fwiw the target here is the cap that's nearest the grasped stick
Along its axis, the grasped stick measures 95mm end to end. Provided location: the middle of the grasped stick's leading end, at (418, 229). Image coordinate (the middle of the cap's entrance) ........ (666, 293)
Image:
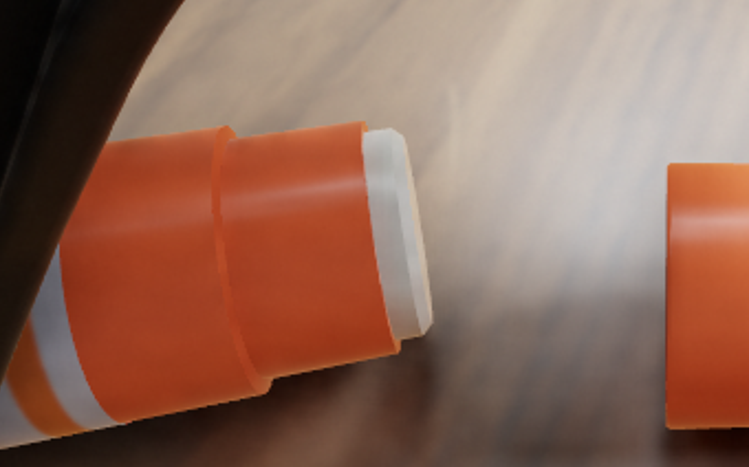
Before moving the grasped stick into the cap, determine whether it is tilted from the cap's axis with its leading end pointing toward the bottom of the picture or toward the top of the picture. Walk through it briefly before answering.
Leading end at (418, 229)
30 mm back along its center line: (82, 286)
If it were straight, that would be at (106, 231)
The difference has a component of 55.7 px toward the bottom of the picture
At about 10.61 px/mm, that's 55.7 / 10.61 = 5.2 mm
Its back end leans asin(5.2 / 30) = 10° that way, so its leading end points toward the top of the picture
Answer: up

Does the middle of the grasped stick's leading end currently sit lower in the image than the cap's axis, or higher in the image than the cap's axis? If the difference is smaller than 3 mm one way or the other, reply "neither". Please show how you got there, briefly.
Leading end at (418, 229), cap at (666, 293)
Gap along the axis ≈ 24.8 mm
Pushed straight in, it lands at (666, 228)
Its miss has a component of 65.2 px toward the top of the picture
Scale that way ≈ 9.99 px/mm
Offset = 65.2 / 9.99 = 6.5 mm
Answer: higher

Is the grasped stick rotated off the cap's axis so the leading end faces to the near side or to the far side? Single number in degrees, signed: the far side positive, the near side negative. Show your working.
If it were straight, the grasped stick would be seen about 103° from end-on
It's seen about 92° from end-on
Its back end leans 103 - 92 = 11° to the near side, so its leading end points to the far side
Answer: 11
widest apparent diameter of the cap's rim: 241 px
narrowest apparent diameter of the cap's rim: 1 px
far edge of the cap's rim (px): (666, 290)
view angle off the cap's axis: 90°
